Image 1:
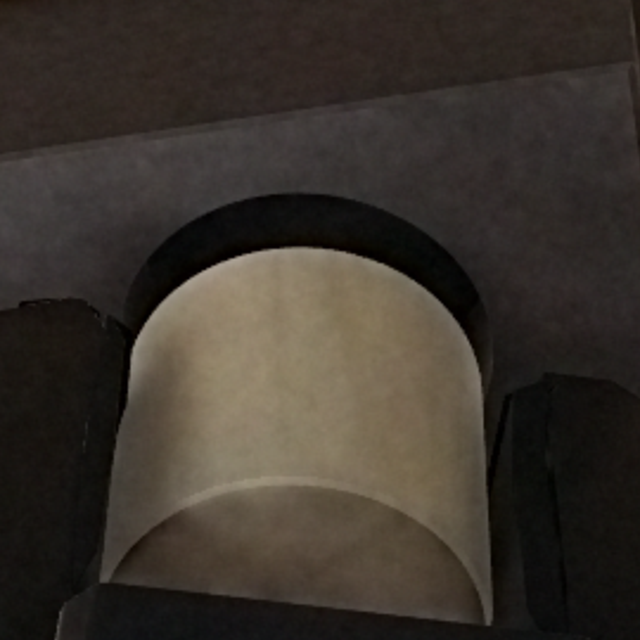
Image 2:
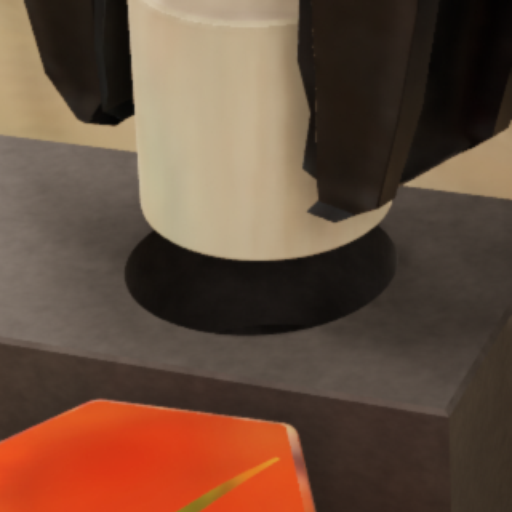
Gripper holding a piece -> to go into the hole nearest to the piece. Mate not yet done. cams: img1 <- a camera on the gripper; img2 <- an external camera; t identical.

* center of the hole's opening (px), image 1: [305, 354]
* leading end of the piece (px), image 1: [303, 395]
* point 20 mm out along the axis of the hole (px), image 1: [290, 499]
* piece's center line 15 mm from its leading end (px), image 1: [298, 509]
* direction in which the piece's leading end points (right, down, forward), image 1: [0.01, -0.61, 0.79]
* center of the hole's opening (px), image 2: [259, 264]
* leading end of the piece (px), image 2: [266, 198]
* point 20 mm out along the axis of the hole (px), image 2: [250, 113]
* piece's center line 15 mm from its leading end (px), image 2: [262, 83]
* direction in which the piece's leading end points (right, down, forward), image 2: [0.10, 0.84, 0.53]
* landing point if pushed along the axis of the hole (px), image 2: [270, 258]
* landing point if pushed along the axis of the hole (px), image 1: [309, 338]
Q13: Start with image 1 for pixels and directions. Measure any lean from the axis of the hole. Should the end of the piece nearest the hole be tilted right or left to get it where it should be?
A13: right
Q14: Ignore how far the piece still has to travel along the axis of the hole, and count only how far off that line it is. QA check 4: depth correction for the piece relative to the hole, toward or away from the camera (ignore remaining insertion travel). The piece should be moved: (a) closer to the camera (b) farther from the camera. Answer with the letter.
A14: b
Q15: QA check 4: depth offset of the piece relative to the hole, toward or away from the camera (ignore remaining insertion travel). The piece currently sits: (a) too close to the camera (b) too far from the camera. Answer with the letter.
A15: a
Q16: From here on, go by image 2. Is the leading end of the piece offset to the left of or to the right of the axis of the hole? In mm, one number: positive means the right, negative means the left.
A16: 1.2
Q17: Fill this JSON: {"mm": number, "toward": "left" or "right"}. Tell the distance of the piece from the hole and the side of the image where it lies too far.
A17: {"mm": 1.2, "toward": "right"}
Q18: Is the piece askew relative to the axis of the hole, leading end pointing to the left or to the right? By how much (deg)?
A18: 1° left
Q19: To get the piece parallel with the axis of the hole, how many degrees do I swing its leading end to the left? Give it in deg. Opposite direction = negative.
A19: -1
